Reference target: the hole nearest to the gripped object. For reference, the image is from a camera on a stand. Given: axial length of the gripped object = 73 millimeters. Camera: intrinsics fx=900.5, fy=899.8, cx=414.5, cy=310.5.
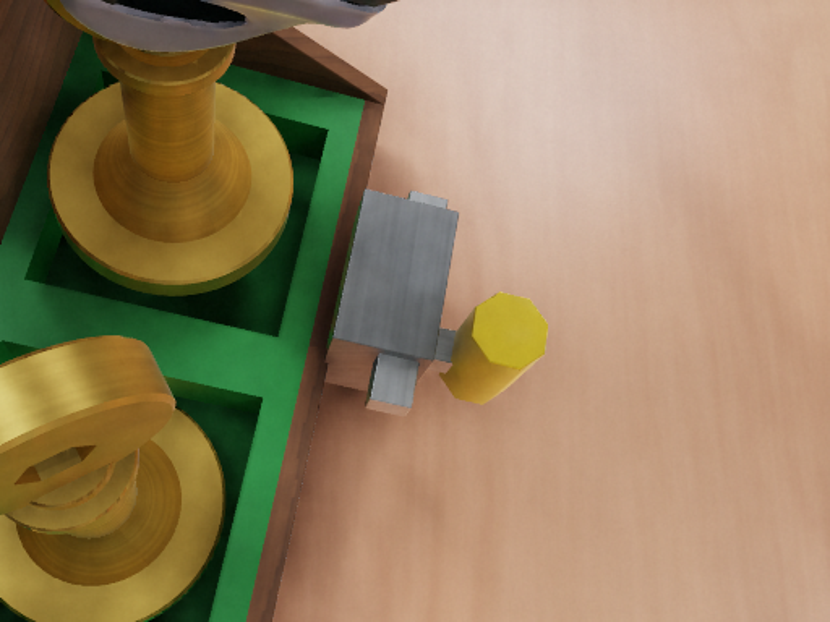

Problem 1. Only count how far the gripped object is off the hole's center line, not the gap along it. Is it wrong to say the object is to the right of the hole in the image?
Yes
